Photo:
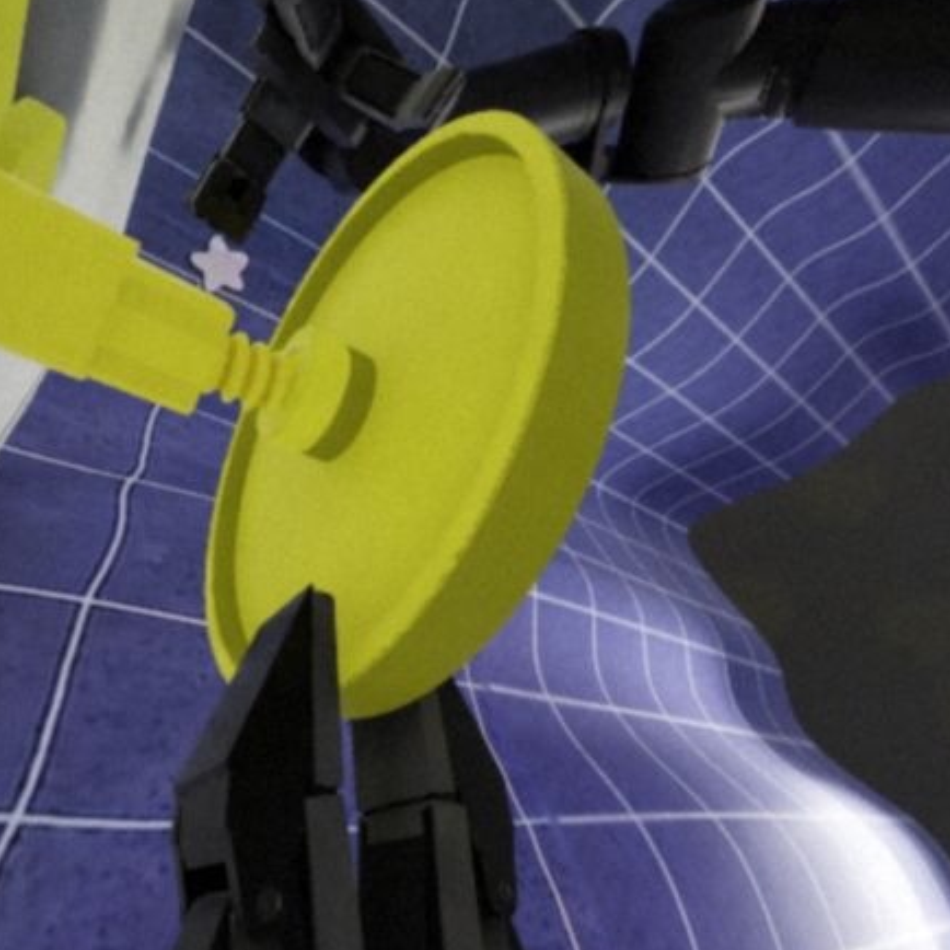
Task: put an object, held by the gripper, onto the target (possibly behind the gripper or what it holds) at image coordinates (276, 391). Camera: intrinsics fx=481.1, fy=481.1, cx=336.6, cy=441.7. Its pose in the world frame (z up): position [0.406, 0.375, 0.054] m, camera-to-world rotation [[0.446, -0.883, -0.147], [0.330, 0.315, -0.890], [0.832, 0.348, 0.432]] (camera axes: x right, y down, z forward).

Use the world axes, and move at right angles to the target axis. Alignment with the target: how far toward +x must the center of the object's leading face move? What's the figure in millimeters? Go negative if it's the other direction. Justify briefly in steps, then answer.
Move toward the bottom of the picture ≈ 3.9 mm, along [-0.99, 0.10, 0.00]
Move further from the camera ≈ -6.3 mm, along [-0.10, -0.99, 0.00]
x: 3.9 × -0.99 + -6.3 × -0.1 = -3.2 mm
Answer: -3.2
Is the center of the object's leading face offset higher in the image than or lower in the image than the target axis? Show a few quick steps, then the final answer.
Leading end at [283, 381], target at [276, 391]
Gap along the axis ≈ 2.8 mm
Pushed straight on, it lands at [275, 378]
Its miss has a component of 11.9 px toward the top of the picture
Scale that way ≈ 3.03 px/mm
Offset = 11.9 / 3.03 = 3.9 mm
Answer: higher
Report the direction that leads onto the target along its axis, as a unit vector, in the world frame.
[0.00, 0.00, -1.00]
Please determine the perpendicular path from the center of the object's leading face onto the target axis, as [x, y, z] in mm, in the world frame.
[-3.3, 6.7, 0.0]
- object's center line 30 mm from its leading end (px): [356, 413]
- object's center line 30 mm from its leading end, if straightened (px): [355, 414]
